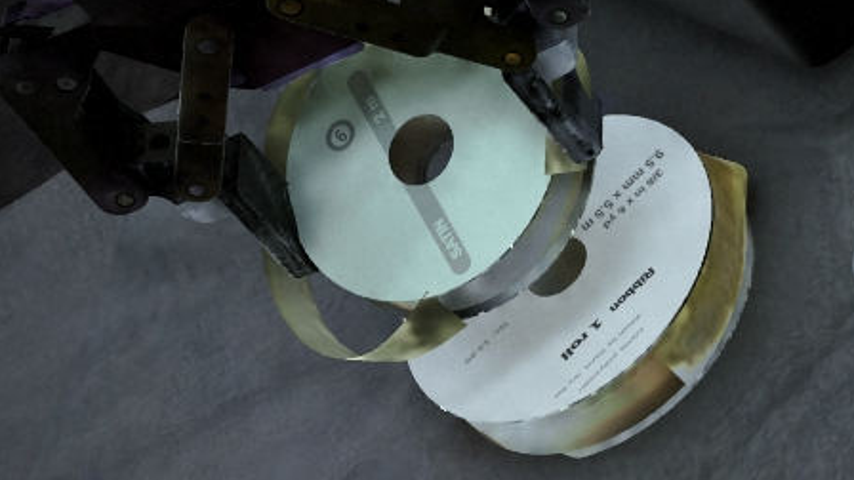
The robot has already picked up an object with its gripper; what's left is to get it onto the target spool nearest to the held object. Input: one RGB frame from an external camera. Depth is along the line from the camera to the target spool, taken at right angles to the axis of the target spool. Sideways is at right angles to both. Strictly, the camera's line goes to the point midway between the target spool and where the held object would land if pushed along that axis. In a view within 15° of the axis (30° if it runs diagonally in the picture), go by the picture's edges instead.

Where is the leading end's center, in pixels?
(459, 172)
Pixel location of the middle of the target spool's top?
(554, 266)
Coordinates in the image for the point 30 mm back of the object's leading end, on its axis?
(400, 137)
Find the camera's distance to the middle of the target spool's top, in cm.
132.7 cm
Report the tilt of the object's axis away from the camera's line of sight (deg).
36.4°
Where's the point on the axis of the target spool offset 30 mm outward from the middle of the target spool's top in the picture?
(494, 203)
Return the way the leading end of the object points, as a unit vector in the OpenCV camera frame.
[0.48, 0.28, 0.83]
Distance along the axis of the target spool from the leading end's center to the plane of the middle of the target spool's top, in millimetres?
45.9 mm
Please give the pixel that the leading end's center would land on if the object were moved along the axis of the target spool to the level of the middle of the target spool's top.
(551, 268)
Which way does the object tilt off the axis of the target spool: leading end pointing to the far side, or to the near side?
Far side
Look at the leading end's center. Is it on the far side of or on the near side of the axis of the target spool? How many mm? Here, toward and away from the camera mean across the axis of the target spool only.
0.0 mm
